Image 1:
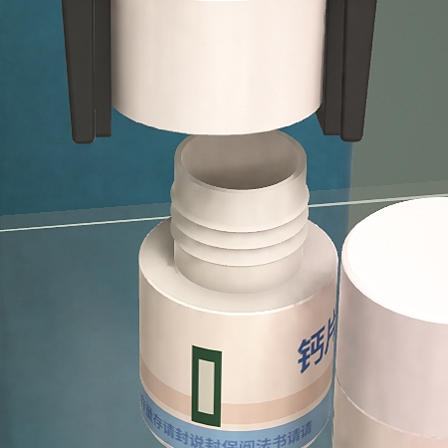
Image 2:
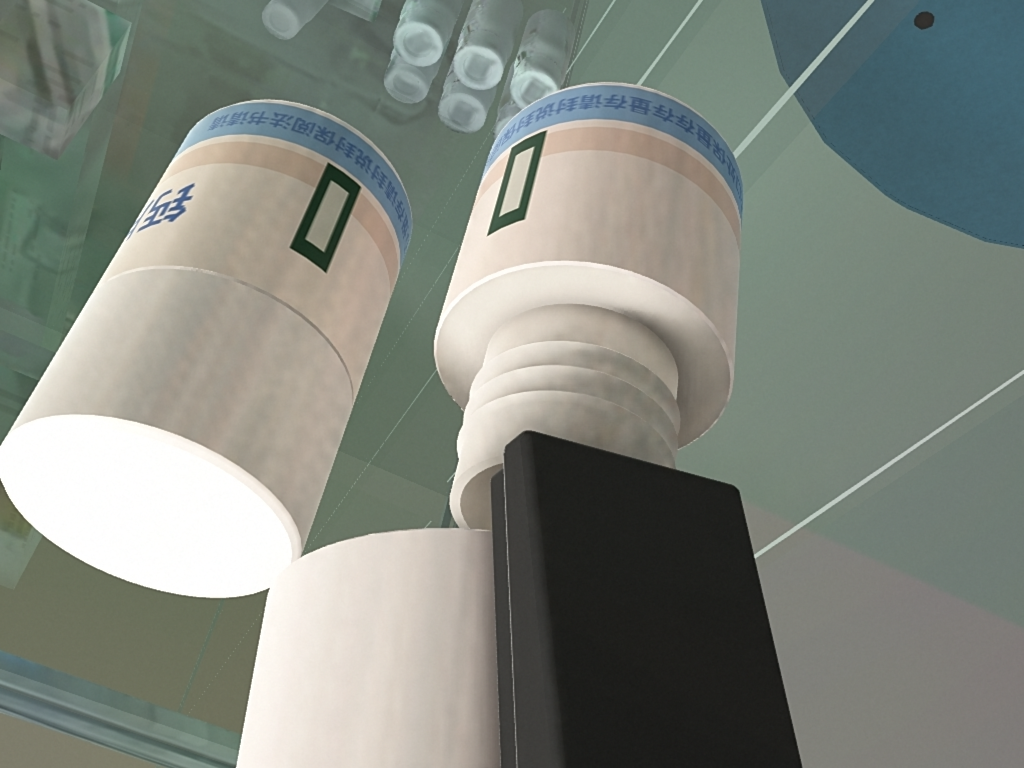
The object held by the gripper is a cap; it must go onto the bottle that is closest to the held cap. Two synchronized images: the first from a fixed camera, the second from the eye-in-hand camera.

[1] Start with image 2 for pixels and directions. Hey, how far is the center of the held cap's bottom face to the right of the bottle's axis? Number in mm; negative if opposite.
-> -7.1

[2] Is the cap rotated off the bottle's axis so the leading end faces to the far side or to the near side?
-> Near side

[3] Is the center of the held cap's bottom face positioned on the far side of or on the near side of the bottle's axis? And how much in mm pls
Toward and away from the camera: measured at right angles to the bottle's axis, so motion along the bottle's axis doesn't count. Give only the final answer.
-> Near side, 10.2 mm

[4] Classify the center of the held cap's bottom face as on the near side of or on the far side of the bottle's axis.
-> Near side

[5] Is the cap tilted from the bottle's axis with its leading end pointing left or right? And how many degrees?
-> Left, 8°

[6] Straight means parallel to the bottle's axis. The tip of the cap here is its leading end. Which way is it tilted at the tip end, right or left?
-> left

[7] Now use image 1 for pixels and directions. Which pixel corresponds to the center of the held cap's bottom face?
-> [214, 95]

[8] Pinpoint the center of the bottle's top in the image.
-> [240, 157]

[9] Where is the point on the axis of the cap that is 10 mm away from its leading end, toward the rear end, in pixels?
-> [215, 45]

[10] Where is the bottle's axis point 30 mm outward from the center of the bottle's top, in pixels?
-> [243, 23]

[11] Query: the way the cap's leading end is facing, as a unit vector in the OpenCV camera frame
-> [0.00, 0.91, 0.42]

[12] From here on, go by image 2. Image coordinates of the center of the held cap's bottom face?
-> [469, 619]

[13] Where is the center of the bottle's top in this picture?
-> [555, 518]

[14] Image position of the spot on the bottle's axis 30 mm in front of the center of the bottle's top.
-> [513, 759]

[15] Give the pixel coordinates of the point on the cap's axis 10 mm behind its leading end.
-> [462, 717]

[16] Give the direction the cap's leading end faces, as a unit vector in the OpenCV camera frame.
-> [0.04, -0.82, 0.57]

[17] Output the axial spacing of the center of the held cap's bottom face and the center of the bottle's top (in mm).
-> 20.7 mm

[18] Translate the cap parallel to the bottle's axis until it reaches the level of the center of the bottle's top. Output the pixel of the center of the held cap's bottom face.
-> [504, 457]

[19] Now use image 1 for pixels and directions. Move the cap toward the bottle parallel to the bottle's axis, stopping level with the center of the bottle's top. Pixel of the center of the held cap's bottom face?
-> [213, 188]
